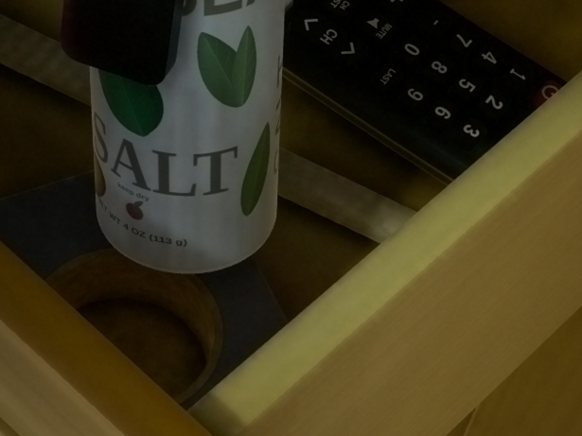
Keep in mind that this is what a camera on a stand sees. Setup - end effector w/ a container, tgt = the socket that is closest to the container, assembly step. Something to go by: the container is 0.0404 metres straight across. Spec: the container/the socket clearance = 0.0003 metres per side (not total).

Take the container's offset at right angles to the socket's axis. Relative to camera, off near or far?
Far

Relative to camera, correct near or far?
Near

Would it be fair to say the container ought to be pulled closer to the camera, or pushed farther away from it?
pulled

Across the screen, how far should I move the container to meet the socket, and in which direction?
11.5 mm to the left

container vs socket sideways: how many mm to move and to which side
11.5 mm, left

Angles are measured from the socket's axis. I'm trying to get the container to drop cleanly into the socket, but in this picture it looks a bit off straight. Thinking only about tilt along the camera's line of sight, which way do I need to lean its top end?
Toward the camera

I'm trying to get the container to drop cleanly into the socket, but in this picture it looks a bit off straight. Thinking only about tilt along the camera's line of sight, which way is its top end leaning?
Away from the camera

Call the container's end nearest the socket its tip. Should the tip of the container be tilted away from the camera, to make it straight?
Yes

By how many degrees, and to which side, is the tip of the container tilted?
5° to the right
